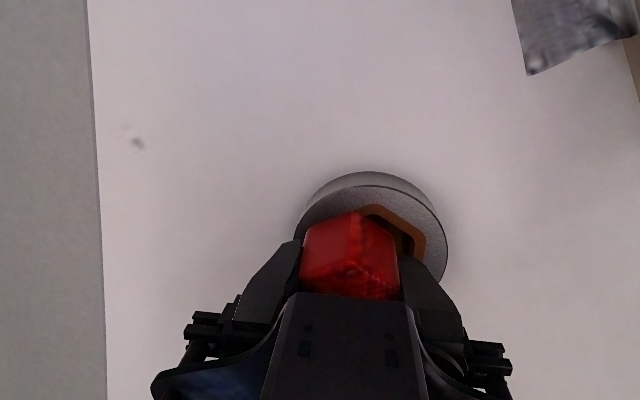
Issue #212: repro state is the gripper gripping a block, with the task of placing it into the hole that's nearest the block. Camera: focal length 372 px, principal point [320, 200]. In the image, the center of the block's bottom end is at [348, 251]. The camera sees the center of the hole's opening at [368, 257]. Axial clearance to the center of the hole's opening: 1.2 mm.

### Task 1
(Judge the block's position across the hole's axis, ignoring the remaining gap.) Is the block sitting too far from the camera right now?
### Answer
No
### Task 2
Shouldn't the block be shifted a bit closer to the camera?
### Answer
No
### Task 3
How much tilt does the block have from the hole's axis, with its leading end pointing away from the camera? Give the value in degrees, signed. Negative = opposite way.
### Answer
0.1
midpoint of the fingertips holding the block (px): [346, 275]
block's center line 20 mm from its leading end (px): [346, 277]
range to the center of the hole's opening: 17.8 cm
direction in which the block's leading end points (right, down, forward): [0.10, -0.40, 0.91]
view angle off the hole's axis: 32.5°
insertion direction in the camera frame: [0.11, -0.40, 0.91]
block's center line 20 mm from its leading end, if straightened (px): [346, 277]
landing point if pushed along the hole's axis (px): [348, 250]
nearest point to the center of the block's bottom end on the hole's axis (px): [368, 258]
